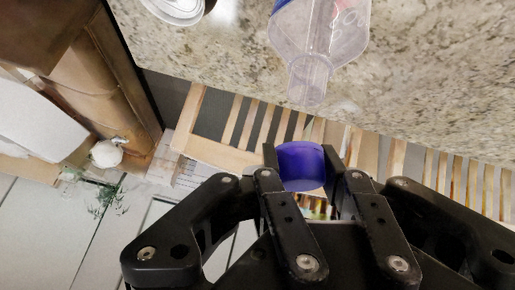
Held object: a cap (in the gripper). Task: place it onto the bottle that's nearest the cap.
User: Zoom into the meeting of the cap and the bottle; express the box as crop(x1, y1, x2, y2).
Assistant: crop(200, 30, 370, 200)
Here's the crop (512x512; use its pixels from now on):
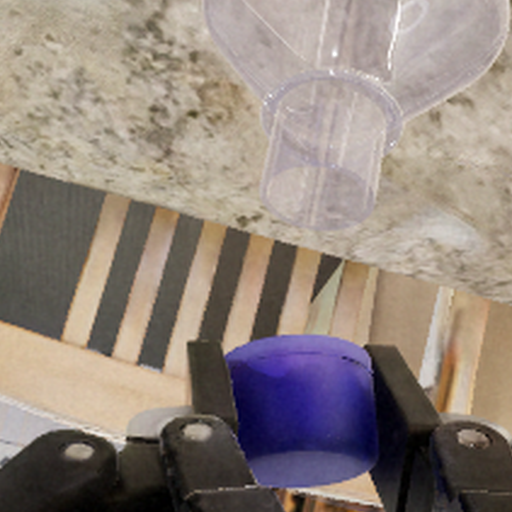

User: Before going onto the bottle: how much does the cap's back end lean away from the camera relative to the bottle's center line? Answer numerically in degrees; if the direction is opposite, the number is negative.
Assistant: -1

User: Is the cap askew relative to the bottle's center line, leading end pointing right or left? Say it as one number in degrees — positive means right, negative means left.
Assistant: -13

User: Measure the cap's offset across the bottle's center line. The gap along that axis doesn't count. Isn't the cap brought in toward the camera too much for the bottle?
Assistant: No

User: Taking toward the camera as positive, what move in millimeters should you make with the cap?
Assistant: 5.2 mm
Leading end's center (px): (292, 366)
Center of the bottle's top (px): (315, 198)
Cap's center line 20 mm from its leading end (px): (298, 461)
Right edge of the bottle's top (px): (375, 207)
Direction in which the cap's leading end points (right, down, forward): [0.00, -0.90, 0.43]
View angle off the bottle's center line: 54°
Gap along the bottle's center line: 38.3 mm
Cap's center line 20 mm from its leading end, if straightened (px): (275, 459)
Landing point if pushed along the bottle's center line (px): (321, 212)
